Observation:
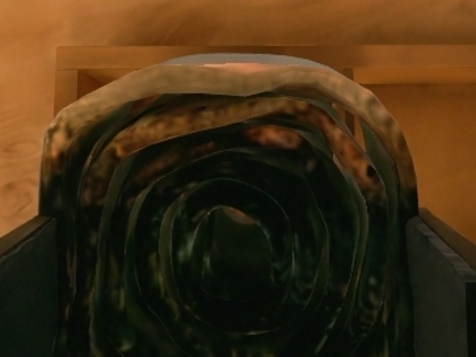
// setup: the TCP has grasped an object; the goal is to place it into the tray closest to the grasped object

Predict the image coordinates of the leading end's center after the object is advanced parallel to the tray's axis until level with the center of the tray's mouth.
(247, 191)
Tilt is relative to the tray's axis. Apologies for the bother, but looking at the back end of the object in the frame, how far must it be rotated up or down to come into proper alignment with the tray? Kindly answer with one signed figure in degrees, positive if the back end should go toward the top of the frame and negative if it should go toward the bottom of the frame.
+13°
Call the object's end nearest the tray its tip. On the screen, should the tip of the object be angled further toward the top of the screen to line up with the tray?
No
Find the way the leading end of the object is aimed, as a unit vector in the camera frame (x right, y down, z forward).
[0.02, -0.05, 1.00]
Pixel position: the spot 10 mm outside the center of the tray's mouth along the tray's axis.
(206, 206)
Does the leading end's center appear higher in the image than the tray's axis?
yes
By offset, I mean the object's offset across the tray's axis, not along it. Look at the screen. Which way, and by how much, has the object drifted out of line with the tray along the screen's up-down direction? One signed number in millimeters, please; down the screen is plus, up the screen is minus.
-3.6 mm
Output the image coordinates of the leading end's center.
(246, 193)
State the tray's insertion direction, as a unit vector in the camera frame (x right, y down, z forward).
[0.02, 0.17, 0.99]
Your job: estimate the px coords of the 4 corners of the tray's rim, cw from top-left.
(77, 68), (345, 67), (352, 349), (66, 349)
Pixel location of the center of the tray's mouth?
(209, 204)
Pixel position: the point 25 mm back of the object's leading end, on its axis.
(241, 220)
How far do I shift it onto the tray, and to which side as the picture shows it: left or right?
11.0 mm to the left
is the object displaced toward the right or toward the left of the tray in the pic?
toward the right
